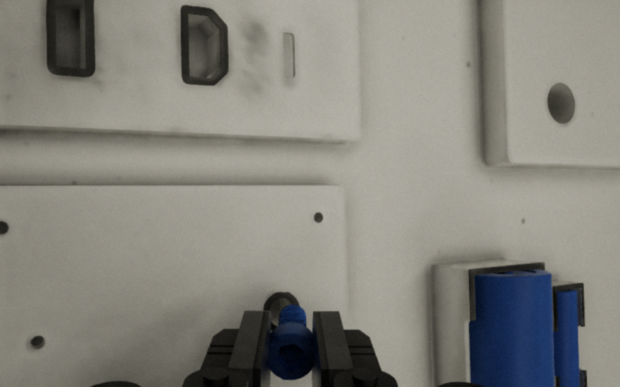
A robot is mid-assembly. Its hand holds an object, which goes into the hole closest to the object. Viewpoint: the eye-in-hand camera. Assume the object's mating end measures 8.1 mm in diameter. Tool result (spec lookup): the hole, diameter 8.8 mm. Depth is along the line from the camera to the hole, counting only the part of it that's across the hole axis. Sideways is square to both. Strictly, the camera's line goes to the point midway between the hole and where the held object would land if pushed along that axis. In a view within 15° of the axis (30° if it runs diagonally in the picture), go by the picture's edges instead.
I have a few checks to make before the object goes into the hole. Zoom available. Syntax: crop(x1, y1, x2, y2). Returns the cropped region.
crop(250, 247, 390, 387)
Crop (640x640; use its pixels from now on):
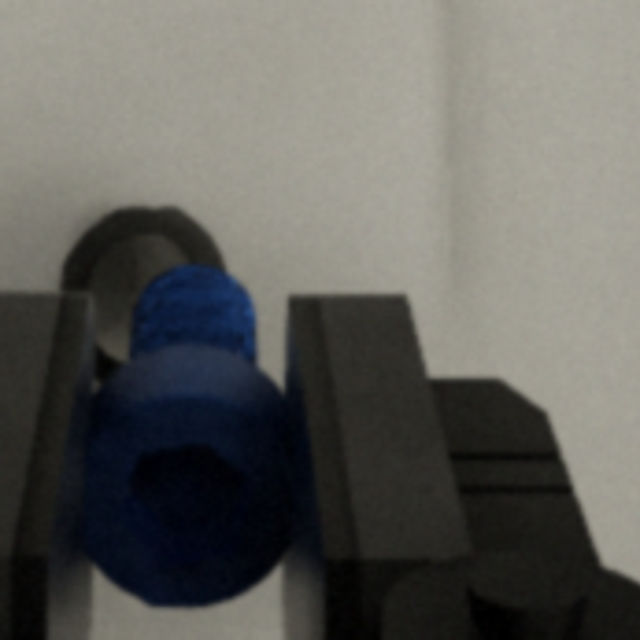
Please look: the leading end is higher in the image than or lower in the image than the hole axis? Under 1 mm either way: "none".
none
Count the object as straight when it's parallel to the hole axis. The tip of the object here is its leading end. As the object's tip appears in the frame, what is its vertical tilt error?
Tip tilted up
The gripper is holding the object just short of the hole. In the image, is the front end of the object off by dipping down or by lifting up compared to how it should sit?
up
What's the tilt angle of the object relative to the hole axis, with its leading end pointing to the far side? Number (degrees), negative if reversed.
22
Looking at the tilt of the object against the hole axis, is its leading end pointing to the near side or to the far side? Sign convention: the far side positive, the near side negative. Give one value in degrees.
22
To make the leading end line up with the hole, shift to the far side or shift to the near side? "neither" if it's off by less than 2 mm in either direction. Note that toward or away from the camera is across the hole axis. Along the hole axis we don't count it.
neither
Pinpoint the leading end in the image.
(194, 320)
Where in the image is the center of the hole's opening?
(144, 299)
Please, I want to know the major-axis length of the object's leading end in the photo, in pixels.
125 px
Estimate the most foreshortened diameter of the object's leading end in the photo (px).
118 px
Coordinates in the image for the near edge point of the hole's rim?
(88, 281)
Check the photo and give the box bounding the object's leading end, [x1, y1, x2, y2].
[132, 260, 255, 379]
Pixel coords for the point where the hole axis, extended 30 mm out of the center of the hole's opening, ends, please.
(375, 374)
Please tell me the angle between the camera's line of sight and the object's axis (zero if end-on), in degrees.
20 degrees
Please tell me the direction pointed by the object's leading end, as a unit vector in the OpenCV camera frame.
[-0.03, -0.15, 0.99]
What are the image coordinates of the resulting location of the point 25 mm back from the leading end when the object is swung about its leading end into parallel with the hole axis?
(394, 385)
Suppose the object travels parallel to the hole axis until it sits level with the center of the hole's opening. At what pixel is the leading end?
(150, 305)
